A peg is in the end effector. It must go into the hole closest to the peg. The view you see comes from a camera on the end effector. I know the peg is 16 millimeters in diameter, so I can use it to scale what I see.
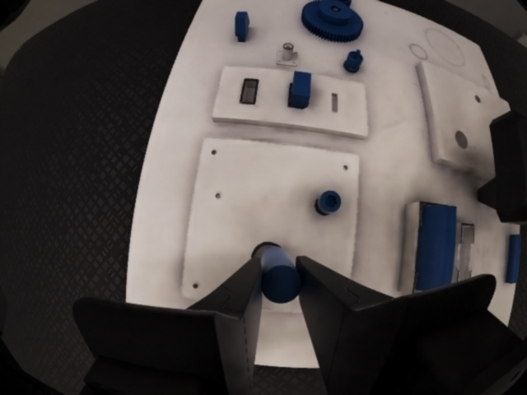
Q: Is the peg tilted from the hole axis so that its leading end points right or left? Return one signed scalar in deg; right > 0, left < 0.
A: -1
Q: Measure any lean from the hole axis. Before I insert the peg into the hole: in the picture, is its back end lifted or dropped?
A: Dropped
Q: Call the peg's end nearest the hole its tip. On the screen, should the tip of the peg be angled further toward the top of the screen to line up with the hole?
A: No
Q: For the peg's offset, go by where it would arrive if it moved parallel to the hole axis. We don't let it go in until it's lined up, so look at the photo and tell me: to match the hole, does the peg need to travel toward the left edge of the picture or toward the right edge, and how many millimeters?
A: Toward the left edge, 3.8 mm
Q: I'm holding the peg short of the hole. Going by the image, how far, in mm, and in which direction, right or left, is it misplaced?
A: 3.8 mm, right
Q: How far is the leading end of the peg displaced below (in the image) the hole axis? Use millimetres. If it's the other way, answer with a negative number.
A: -0.8
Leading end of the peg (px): (275, 259)
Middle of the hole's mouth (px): (268, 259)
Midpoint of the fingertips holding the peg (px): (276, 267)
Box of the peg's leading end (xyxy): [261, 246, 288, 272]
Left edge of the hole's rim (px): (254, 259)
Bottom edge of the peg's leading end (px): (275, 272)
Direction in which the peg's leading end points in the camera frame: [0.00, 0.05, 1.00]
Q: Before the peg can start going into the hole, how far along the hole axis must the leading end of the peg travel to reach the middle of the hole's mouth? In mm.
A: Can't tell exactly when looking along the axis: about 3 to 19 mm. A side view would help.
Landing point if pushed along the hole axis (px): (274, 258)
